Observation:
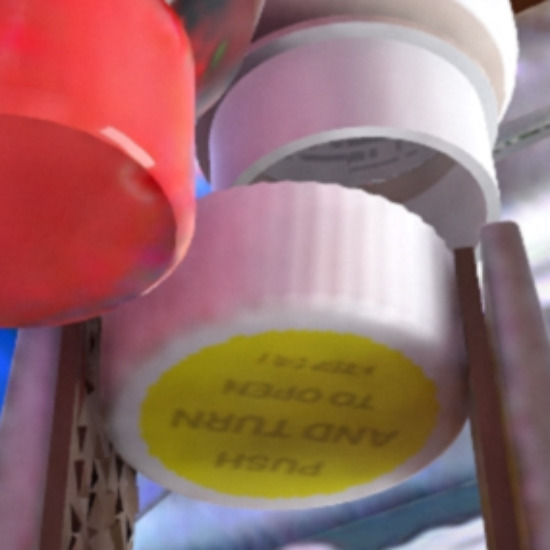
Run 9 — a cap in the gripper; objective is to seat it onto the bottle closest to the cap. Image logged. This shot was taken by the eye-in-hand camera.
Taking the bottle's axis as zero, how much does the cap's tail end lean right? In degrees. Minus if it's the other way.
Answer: -1
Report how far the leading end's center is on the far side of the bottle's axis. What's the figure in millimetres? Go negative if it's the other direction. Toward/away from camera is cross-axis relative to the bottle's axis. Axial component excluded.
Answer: 1.4
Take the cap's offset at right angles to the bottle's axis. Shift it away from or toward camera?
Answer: Toward
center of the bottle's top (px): (358, 227)
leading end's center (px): (282, 301)
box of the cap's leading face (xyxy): [102, 181, 460, 402]
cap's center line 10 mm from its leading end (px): (287, 379)
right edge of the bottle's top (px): (502, 213)
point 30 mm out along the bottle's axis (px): (386, 464)
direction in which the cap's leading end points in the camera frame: [-0.07, -0.79, 0.62]
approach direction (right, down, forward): [-0.08, -0.79, 0.61]
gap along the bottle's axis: 7.9 mm
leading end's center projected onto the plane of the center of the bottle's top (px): (277, 243)
